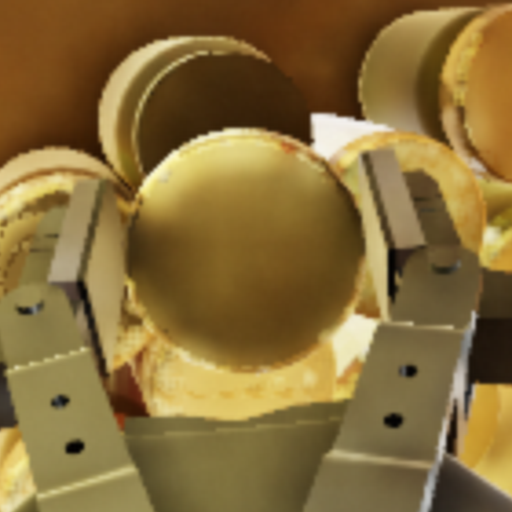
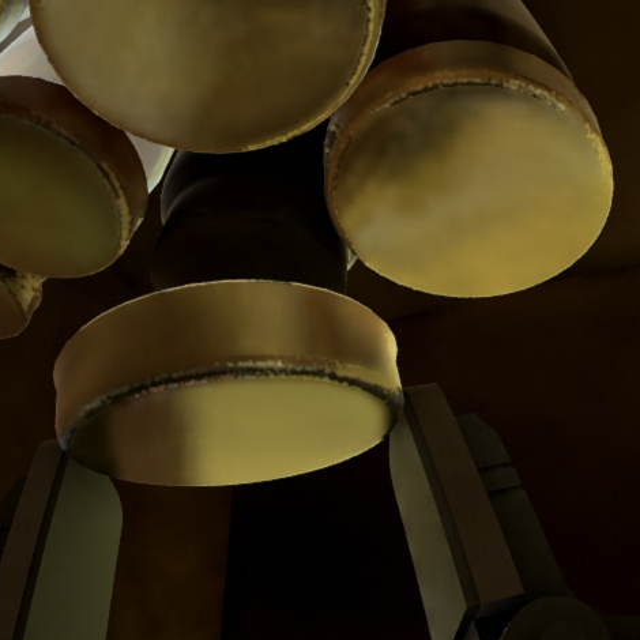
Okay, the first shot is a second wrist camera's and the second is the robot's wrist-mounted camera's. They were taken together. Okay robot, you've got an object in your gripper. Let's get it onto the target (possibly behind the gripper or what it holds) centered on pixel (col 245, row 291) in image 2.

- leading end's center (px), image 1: (245, 250)
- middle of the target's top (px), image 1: (229, 140)
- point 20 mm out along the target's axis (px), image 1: (250, 149)
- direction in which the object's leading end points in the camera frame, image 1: [0.06, 0.05, 1.00]
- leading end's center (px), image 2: (226, 379)
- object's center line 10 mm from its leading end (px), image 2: (232, 442)
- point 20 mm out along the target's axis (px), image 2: (226, 370)
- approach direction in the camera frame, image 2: [0.18, -0.88, 0.45]
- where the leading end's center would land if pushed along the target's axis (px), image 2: (262, 228)
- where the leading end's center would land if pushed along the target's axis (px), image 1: (212, 222)
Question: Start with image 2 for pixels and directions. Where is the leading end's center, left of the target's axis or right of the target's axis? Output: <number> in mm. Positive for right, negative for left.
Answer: 0
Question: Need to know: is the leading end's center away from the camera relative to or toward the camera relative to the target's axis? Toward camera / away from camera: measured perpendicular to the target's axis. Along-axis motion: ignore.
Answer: toward
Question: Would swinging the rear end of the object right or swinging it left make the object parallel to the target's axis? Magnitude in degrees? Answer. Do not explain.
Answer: 16° left
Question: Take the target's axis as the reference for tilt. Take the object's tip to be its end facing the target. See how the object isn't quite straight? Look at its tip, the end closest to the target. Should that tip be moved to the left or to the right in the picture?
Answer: Right
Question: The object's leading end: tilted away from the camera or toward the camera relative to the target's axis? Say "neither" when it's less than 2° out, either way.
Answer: neither
